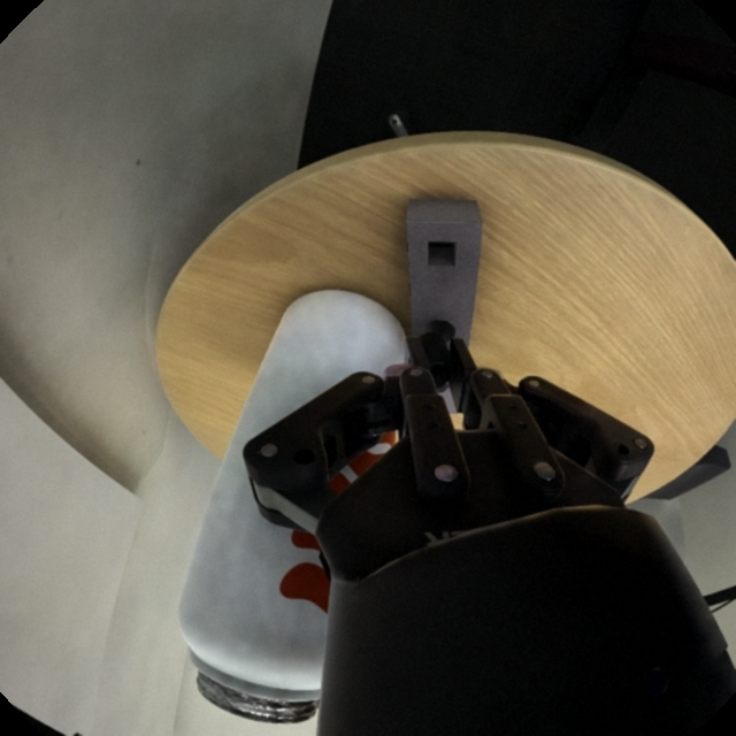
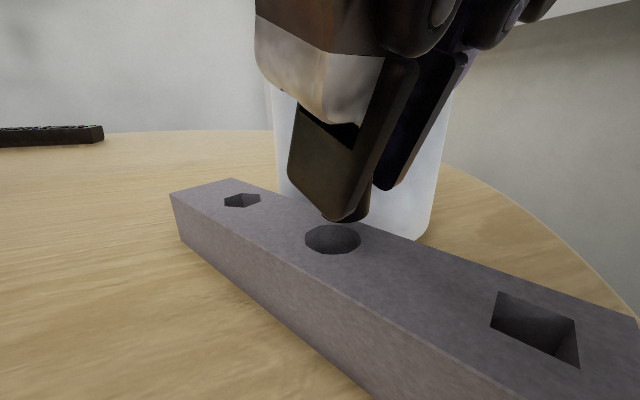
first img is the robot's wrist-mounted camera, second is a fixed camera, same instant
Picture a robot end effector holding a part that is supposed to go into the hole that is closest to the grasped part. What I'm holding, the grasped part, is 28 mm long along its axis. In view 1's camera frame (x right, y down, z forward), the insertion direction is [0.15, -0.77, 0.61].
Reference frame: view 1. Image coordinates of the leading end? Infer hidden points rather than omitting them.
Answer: (431, 341)
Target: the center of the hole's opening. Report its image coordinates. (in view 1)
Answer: (439, 332)
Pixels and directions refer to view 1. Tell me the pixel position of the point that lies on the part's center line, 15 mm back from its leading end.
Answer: (433, 363)
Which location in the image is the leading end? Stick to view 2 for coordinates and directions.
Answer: (344, 210)
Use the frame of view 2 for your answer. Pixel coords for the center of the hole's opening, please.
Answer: (332, 238)
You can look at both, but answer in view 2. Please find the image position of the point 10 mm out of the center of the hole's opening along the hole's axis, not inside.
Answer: (333, 209)
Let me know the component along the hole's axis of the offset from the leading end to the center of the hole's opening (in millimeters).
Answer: 8.8
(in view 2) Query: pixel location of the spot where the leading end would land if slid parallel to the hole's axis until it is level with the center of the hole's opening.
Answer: (343, 234)
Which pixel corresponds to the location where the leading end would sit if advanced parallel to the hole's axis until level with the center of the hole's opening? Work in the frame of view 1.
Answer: (431, 330)
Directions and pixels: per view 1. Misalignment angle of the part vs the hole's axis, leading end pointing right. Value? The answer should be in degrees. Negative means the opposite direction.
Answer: -6.9
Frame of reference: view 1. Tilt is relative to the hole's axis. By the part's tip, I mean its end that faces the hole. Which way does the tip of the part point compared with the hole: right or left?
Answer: Left
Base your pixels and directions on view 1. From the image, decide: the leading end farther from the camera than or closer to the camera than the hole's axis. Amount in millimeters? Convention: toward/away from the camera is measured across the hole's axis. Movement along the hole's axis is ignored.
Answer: 1.4 mm closer
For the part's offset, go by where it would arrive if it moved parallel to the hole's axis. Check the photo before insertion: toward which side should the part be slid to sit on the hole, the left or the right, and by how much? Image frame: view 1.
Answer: The right, 4.1 mm
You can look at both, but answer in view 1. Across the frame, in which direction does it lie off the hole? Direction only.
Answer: left
